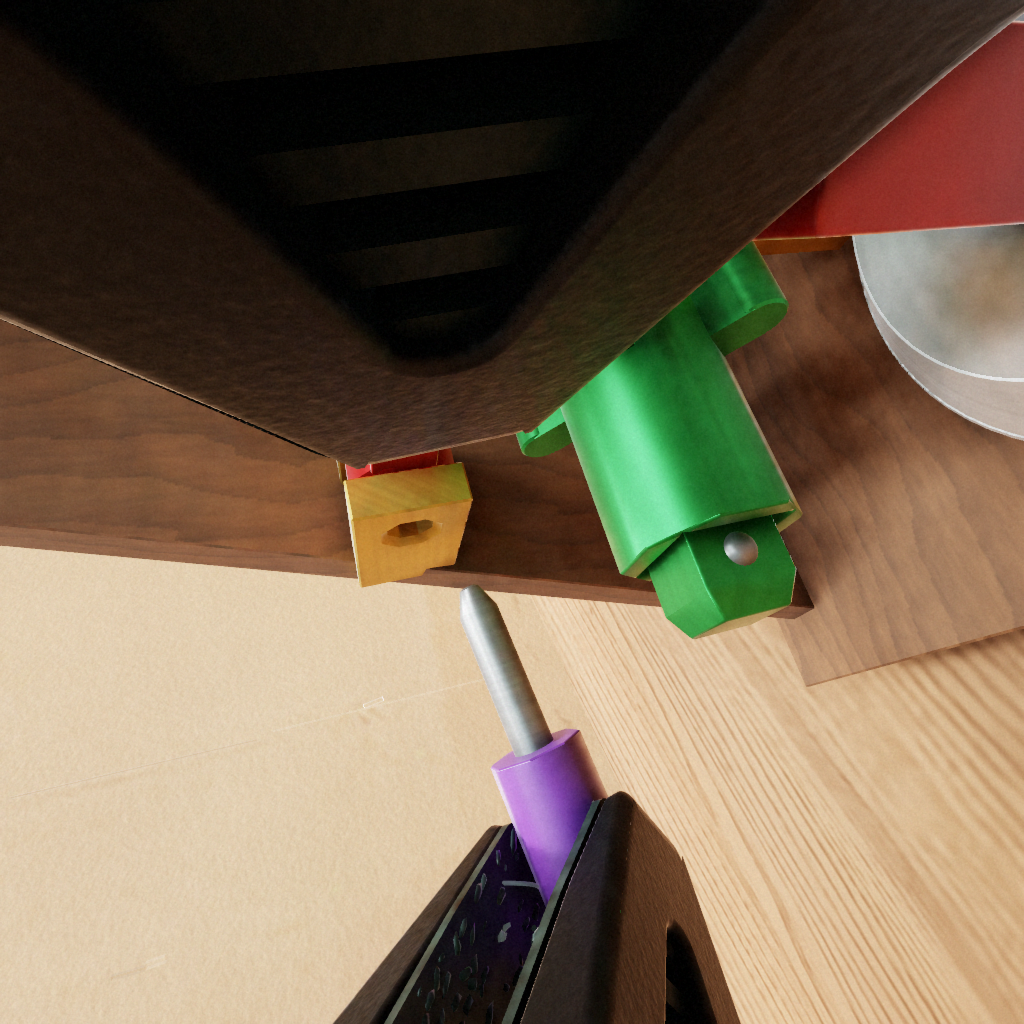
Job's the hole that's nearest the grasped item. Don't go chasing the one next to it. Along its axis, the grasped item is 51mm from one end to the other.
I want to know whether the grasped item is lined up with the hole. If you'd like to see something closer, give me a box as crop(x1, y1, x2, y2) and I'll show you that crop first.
crop(290, 500, 640, 850)
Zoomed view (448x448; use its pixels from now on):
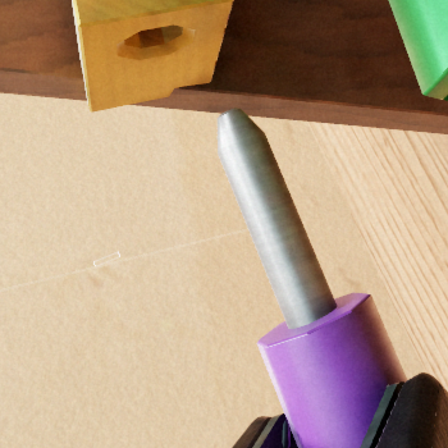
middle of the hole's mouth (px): (156,42)
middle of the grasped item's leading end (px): (228,111)
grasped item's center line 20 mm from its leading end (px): (295,274)
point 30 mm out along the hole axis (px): (221,325)
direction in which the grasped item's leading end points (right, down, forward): [-0.39, -0.90, 0.18]
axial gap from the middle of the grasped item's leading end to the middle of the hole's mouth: 7.0 mm
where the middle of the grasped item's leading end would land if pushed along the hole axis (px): (214,57)

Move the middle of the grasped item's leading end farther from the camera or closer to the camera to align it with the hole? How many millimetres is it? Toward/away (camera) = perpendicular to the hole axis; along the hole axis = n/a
9.3 mm closer

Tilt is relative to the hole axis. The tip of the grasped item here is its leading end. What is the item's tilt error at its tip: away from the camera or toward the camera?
The tip is off by 10° toward the camera.

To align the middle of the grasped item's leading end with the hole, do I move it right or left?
left

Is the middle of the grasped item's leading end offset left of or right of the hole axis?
right
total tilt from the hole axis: 13 degrees
